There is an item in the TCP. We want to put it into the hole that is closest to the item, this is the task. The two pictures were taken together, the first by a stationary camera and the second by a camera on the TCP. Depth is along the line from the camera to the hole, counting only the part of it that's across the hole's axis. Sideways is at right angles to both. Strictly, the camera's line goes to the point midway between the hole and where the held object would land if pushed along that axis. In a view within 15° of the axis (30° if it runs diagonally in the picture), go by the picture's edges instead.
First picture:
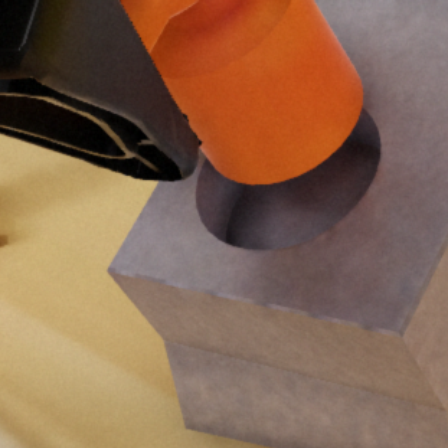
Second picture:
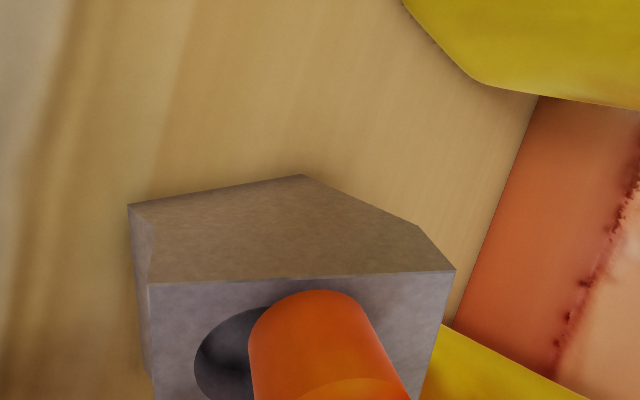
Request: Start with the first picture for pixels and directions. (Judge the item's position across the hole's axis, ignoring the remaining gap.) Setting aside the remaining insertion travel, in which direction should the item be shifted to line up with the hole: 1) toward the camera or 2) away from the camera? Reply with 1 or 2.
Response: 1
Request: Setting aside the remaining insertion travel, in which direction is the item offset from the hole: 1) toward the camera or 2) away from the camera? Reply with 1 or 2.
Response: 2
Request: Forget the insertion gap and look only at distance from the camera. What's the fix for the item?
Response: Move it toward the camera.
